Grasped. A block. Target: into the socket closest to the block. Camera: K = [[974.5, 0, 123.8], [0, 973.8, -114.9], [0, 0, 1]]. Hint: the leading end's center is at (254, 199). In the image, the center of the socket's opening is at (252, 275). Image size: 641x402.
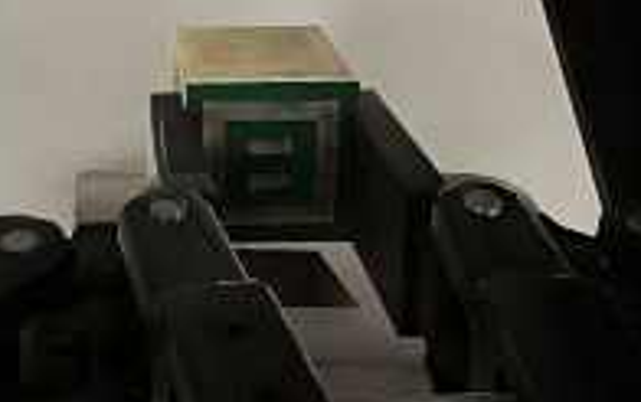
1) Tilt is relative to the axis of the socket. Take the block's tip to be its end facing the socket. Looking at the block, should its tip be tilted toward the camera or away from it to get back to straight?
toward
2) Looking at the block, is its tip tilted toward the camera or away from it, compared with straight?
away
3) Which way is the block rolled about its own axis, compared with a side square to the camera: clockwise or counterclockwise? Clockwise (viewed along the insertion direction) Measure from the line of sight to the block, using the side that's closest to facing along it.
Counterclockwise
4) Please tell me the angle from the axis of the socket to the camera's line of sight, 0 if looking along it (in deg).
72°
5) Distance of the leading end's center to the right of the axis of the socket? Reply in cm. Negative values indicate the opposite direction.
-0.01
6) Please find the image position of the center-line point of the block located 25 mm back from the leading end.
(258, 68)
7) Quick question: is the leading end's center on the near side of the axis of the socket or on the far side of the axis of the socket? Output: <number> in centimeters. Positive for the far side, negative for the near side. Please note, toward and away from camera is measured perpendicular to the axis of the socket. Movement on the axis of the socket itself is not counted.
+0.69
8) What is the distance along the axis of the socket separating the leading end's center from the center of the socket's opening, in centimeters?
1.10 cm
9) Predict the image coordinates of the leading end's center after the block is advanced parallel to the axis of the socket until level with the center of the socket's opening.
(252, 262)
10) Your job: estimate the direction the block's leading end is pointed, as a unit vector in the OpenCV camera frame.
[0.00, 0.98, 0.20]
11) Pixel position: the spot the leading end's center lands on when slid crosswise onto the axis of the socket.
(254, 209)
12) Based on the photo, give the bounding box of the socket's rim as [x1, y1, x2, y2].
[160, 246, 361, 308]
